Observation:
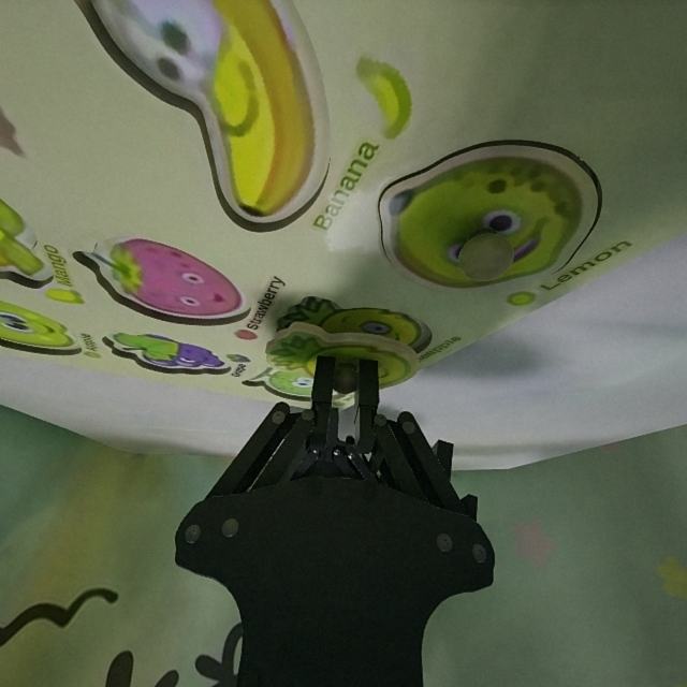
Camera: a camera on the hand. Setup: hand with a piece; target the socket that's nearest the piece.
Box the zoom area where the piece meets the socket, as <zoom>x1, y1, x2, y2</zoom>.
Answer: <zoom>190, 120, 540, 470</zoom>
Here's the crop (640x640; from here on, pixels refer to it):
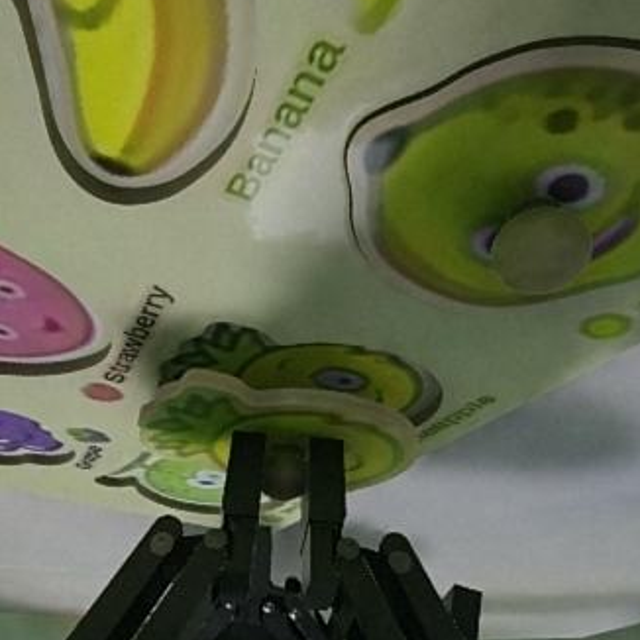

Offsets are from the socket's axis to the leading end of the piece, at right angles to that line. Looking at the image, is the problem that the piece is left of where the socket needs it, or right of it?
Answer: It's left of it.

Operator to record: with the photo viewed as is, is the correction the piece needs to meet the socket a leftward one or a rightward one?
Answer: Rightward

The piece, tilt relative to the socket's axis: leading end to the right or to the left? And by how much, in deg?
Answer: 1° right

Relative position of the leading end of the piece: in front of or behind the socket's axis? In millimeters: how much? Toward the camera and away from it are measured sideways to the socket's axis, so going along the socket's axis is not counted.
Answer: 5.3 mm behind

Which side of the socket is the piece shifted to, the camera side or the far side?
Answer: The far side, 5.3 mm.

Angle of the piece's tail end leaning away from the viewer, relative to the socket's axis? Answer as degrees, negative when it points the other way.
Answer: -1

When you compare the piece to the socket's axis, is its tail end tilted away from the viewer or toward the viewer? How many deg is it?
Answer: 1° toward
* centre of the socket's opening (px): (301, 395)
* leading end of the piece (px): (279, 433)
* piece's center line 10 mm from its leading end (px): (276, 473)
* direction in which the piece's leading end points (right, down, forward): [0.06, -0.89, 0.46]
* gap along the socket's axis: 7.2 mm
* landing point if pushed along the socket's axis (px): (281, 405)
